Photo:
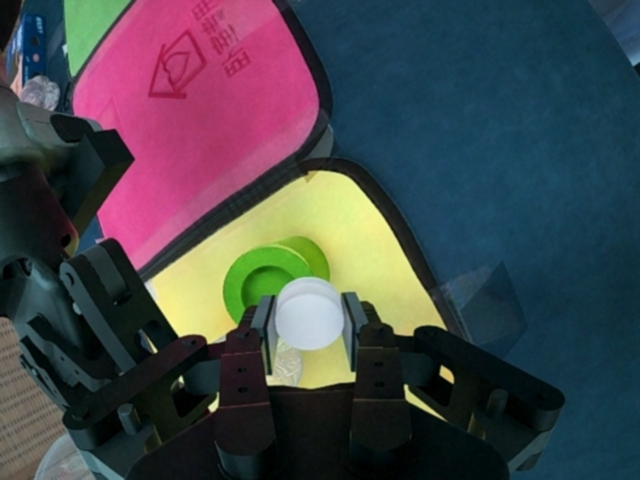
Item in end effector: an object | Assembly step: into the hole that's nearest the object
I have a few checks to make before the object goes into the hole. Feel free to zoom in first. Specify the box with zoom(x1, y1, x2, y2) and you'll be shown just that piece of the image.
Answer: zoom(190, 190, 410, 410)
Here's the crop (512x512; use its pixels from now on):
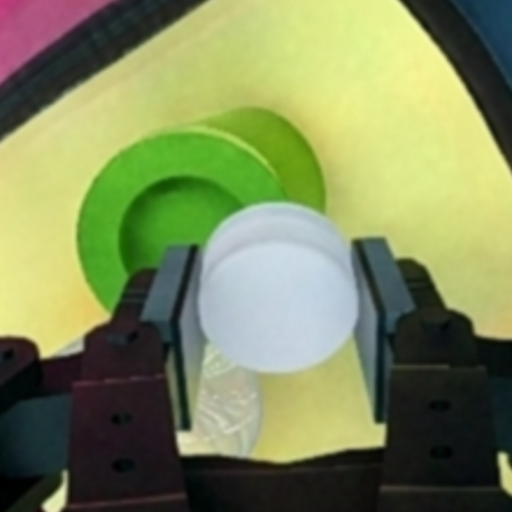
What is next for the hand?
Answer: Tilt the object's back end 3 degrees right and 15 degrees up in the image, pivoting on its leading end. Move the object 20.3 mm left. Then push it straight in.
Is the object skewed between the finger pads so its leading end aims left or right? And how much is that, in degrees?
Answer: 0 degrees
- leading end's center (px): [276, 268]
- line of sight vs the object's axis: 31 degrees
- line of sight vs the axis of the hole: 14 degrees
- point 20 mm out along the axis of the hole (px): [182, 265]
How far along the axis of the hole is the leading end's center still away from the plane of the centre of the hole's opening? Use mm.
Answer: Unclear when looking along the axis: about 22 to 42 mm. A look from the side would help.
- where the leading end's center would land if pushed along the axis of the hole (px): [268, 240]
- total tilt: 16 degrees
